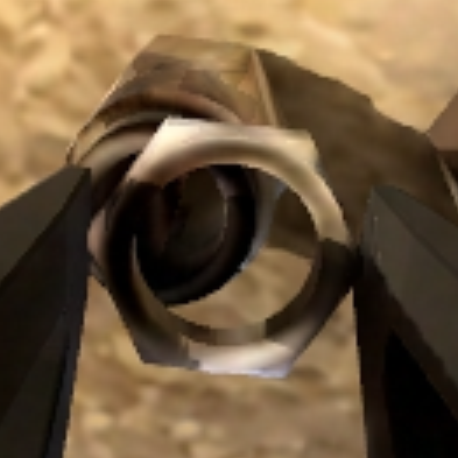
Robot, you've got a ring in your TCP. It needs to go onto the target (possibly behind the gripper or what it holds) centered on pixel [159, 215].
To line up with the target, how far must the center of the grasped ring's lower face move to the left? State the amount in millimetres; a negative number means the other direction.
7.5

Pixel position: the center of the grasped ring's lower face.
[225, 241]

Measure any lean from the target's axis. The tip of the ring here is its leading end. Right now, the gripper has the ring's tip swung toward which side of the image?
Left

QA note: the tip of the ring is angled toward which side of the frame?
Left

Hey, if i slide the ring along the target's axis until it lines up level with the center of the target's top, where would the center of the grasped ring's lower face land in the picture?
[226, 231]

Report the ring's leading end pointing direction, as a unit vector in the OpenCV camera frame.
[0.00, -0.10, 0.99]
